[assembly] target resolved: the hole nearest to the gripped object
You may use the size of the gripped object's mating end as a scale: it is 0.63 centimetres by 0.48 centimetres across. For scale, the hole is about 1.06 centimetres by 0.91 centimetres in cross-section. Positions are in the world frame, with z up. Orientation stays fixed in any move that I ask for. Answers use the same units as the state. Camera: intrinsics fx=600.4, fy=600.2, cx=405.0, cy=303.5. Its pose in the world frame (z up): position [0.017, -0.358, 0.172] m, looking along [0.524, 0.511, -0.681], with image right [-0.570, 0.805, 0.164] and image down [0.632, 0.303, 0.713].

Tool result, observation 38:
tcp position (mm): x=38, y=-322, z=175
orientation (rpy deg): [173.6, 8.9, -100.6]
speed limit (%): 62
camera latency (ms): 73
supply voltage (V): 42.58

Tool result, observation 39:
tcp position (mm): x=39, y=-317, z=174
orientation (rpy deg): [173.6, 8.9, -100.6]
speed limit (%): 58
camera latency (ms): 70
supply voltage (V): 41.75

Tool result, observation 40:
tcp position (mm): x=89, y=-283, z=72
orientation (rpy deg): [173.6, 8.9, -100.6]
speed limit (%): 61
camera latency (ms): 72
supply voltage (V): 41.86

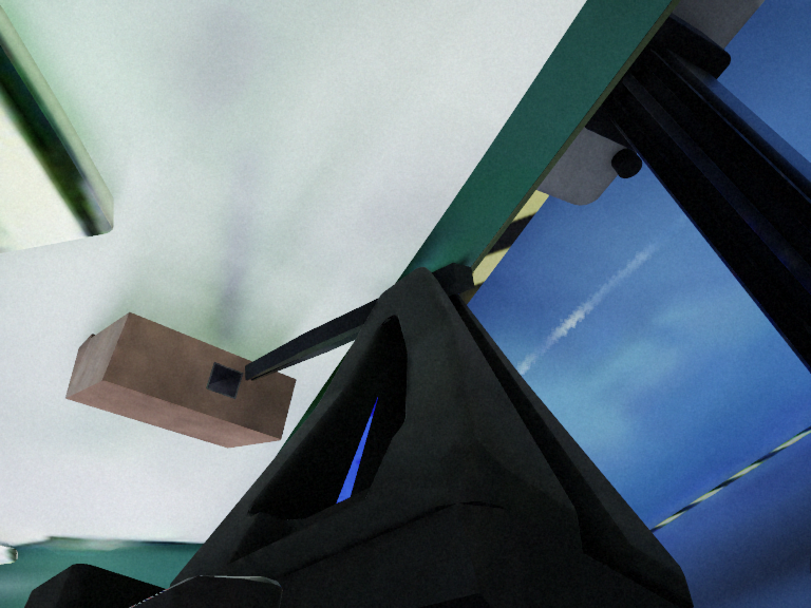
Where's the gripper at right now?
x=89, y=-283, z=72
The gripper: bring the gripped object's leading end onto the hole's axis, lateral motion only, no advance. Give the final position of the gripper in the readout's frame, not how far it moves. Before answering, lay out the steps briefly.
Now at x=89, y=-283, z=72
Move by x=-1, y=4, z=-3
x: 89 - 1 = 88
y: -283 + 4 = -279
z: 72 - 3 = 69
Answer: x=88, y=-279, z=69
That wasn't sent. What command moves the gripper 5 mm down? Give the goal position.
x=89, y=-283, z=67
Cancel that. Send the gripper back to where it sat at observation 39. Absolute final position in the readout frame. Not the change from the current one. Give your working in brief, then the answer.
Now at x=89, y=-283, z=72
Move by x=-50, y=-34, z=102
x: 89 - 50 = 39
y: -283 - 34 = -317
z: 72 + 102 = 174
Answer: x=39, y=-317, z=174
